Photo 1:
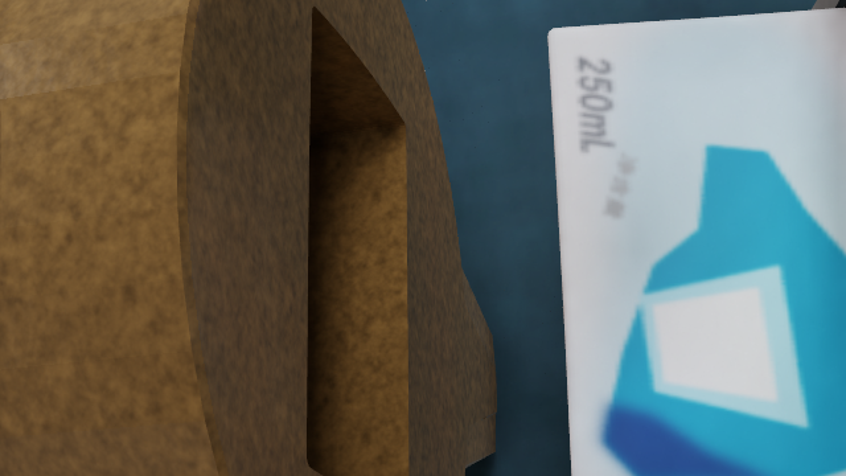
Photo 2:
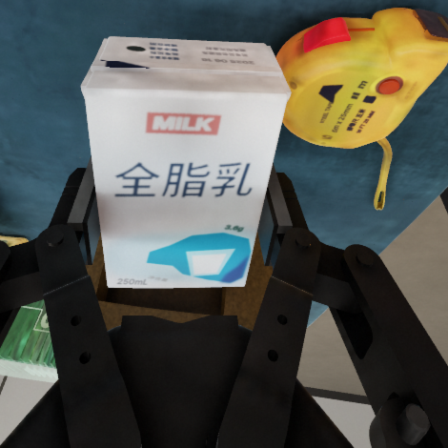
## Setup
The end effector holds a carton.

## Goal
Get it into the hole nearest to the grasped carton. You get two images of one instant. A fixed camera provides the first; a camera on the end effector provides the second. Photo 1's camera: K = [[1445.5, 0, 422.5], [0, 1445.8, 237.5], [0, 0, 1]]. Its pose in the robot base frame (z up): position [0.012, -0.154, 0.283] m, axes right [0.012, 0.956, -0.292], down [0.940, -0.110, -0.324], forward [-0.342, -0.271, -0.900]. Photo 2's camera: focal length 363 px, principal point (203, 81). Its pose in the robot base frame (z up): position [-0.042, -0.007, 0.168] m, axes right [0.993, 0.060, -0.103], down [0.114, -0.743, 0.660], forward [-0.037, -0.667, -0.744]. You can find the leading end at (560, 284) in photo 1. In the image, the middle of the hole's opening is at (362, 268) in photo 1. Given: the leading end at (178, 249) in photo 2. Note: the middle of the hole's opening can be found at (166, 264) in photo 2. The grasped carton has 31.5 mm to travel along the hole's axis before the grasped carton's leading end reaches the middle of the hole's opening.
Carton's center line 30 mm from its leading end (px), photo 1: (773, 272)
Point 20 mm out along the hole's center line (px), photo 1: (488, 254)
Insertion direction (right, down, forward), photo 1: [-0.96, 0.11, 0.27]
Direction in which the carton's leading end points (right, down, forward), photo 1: [-0.99, 0.06, 0.09]
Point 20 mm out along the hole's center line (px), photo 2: (165, 248)
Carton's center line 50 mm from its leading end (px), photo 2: (181, 177)
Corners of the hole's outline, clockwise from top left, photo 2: (117, 218), (229, 233), (224, 318), (92, 300)
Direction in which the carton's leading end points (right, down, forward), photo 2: [-0.07, 0.85, 0.52]
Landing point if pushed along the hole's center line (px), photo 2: (177, 273)
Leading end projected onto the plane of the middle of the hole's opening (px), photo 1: (353, 305)
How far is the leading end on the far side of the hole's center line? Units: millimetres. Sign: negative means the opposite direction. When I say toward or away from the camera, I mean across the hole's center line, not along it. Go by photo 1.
-6.2
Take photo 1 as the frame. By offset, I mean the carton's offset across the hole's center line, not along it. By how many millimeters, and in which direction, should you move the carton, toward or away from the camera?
6.2 mm away from the camera
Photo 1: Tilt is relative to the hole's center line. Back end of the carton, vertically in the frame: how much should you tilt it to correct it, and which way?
3°, up
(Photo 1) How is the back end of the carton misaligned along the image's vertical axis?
Tilted down
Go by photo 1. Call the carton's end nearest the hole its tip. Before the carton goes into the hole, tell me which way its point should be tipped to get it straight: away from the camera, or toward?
Away
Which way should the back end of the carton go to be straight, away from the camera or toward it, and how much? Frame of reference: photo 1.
Toward the camera, 10 degrees.
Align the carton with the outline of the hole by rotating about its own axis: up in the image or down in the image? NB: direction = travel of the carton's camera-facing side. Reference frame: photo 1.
Up
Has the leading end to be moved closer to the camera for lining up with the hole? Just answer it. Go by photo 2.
No
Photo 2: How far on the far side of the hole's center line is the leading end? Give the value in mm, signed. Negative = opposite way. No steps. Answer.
-5.3
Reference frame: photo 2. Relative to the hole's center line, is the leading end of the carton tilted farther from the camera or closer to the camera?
Closer
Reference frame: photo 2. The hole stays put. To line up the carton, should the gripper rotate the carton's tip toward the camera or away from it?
Rotate the tip 11° away from the camera.
